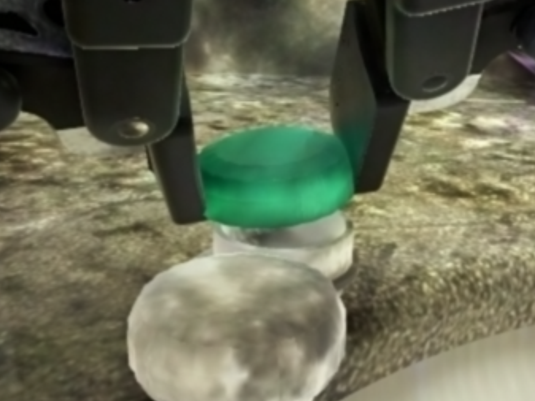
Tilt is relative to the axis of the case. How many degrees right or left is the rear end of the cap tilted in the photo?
5° left.
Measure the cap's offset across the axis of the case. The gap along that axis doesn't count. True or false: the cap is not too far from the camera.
False
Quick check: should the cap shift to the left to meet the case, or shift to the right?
It should shift to the right.
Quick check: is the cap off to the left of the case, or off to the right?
It's off to the left.
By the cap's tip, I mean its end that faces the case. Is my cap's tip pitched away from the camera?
Yes.
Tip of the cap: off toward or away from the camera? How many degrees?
Away, 4°
